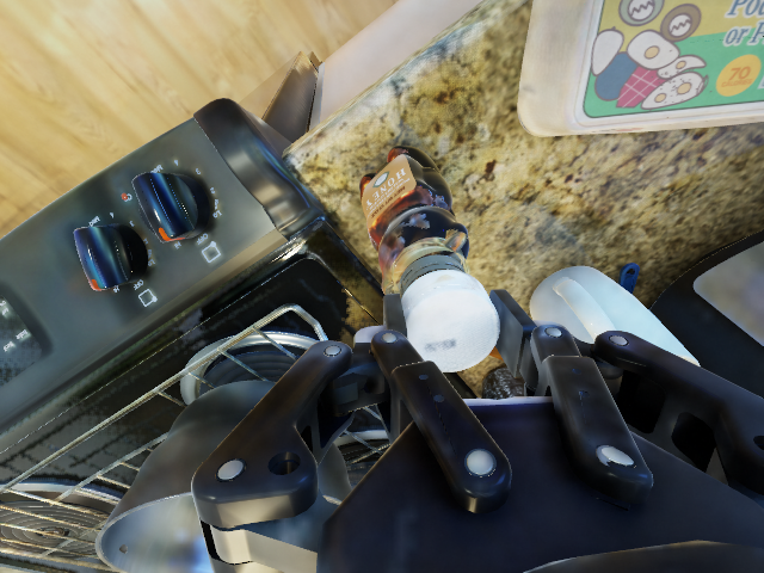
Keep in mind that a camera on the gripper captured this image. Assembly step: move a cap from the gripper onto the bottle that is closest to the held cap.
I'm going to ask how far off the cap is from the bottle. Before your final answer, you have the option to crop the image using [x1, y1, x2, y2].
[380, 210, 550, 380]
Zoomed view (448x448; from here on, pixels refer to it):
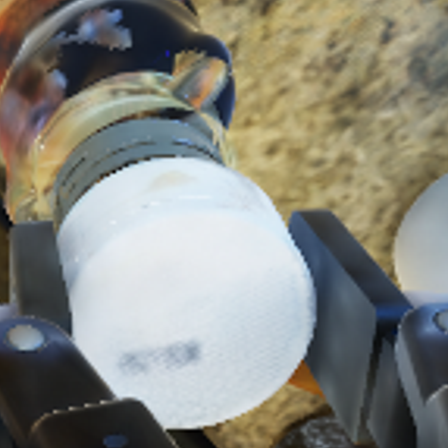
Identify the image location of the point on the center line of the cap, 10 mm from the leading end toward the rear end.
[179, 297]
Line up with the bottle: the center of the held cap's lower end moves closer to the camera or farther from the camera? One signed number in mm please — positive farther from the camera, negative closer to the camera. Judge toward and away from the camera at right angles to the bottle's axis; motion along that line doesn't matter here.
2.9
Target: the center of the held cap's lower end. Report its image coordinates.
[168, 267]
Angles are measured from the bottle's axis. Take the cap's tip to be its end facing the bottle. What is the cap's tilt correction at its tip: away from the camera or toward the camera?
The tip needs 14° toward the camera.
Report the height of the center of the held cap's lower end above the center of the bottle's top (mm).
14.4
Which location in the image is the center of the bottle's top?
[150, 228]
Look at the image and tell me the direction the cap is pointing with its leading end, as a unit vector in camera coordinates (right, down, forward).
[-0.03, -0.42, 0.91]
